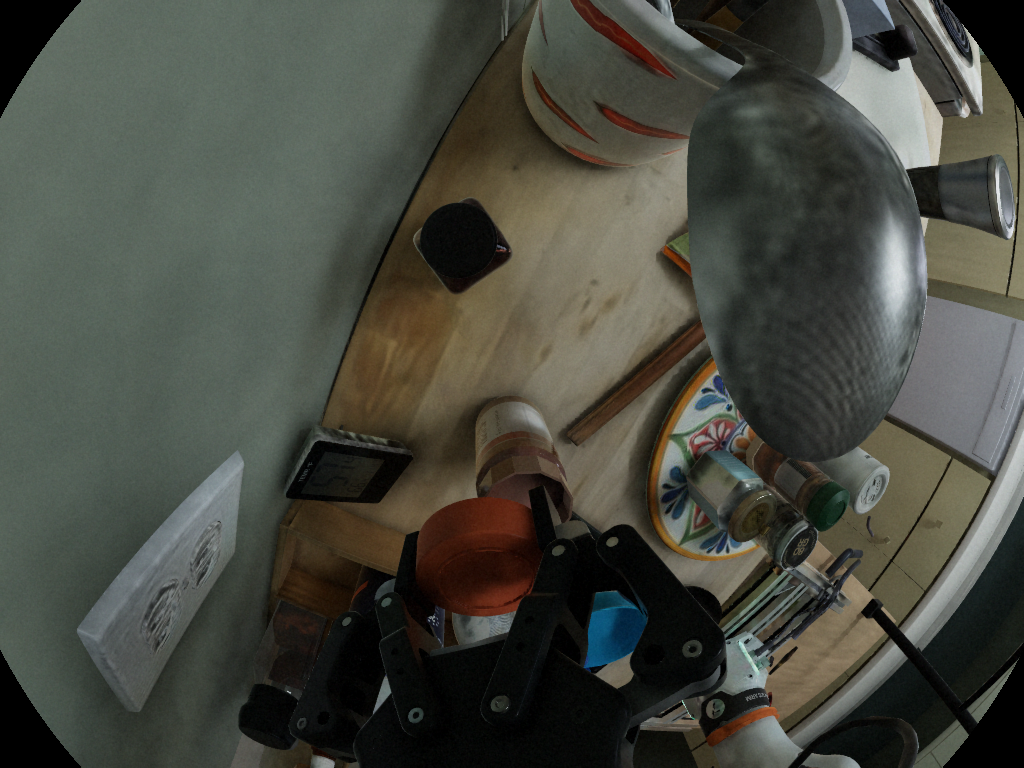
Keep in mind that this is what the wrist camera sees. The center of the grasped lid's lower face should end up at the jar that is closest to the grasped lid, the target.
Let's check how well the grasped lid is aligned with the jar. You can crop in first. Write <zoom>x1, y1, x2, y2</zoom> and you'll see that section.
<zoom>330, 370, 620, 660</zoom>
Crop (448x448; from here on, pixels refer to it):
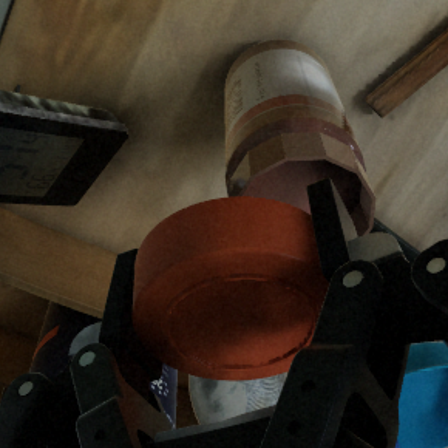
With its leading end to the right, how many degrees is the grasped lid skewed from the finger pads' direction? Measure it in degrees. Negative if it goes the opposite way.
-1
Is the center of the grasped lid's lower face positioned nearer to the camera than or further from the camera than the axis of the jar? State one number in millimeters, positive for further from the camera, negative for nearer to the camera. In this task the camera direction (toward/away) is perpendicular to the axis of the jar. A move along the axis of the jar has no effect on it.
-12
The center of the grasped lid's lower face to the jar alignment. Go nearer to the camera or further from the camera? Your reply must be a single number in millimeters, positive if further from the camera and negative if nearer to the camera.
12
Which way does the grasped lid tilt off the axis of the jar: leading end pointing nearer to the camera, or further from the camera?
Nearer
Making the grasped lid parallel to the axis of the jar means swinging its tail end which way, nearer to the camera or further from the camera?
Nearer
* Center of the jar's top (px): (304, 217)
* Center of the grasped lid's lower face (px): (237, 272)
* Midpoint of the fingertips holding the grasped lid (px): (235, 232)
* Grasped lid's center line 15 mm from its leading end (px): (240, 311)
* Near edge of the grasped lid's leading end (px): (222, 195)
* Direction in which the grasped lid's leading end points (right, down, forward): [-0.11, -0.39, 0.92]
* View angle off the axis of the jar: 37°
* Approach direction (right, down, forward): [-0.09, -0.31, 0.95]
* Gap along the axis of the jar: 38 mm
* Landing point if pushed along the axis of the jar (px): (233, 197)
